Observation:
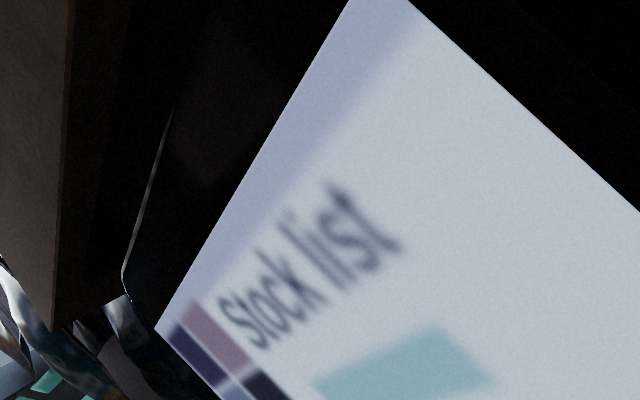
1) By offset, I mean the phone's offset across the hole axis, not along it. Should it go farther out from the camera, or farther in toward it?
Farther in toward the camera, 2 mm.
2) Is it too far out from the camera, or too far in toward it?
Too far out from the camera, 2 mm.
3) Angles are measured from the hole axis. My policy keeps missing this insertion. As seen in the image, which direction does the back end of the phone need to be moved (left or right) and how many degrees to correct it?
Left, 7 degrees
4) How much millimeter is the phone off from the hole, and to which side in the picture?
1 mm to the right
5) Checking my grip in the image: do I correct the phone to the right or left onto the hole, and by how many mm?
Left, 1 mm
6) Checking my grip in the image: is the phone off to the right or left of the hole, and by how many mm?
Right, 1 mm
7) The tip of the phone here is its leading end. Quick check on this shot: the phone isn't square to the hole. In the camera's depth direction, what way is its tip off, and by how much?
Toward the camera, 4°
